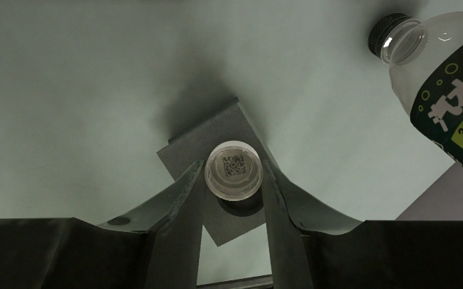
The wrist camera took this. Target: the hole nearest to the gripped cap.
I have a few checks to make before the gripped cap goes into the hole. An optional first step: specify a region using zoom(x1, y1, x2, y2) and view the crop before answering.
zoom(120, 30, 350, 260)
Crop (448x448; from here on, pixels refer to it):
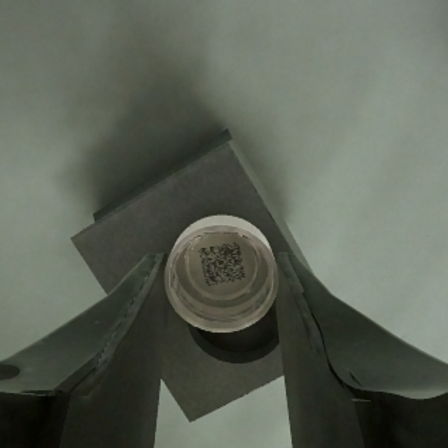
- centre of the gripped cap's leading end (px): (222, 262)
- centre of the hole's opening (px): (236, 316)
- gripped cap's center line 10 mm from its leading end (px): (221, 275)
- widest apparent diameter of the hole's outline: 102 px
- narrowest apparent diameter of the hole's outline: 96 px
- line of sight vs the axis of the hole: 21.3°
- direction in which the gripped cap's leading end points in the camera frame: [0.03, -0.26, 0.96]
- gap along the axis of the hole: 18.9 mm
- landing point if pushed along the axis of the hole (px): (226, 247)
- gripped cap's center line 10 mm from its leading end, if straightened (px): (219, 272)
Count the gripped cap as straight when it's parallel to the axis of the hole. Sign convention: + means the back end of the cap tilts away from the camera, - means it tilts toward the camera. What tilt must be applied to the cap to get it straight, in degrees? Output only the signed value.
-3.4
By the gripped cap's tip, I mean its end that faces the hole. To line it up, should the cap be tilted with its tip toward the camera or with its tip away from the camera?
Tilt it 3.4° with its tip away from the camera.
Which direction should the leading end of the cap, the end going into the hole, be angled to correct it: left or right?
right
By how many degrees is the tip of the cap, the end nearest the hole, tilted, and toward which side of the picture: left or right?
3.8° to the left
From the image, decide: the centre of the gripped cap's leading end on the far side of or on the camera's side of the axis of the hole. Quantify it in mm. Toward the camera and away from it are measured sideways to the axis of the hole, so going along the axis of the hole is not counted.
22.5 mm to the camera's side
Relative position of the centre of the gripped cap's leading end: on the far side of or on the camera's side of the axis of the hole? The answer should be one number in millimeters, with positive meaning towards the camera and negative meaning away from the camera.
22.5
